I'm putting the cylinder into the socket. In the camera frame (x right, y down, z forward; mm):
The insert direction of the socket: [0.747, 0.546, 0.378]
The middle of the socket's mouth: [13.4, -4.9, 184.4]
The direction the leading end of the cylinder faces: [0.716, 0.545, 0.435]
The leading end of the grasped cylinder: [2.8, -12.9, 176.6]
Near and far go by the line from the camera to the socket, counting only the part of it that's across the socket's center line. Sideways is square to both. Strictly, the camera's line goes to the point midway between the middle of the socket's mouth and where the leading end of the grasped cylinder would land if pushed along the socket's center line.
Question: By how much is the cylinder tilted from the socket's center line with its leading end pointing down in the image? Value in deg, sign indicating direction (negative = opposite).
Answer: 1

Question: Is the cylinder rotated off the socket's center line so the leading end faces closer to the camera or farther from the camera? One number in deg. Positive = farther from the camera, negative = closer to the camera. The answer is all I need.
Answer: 4

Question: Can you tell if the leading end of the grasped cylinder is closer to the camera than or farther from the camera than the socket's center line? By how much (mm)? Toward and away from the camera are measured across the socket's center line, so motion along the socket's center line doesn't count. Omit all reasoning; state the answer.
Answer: 2.2 mm closer
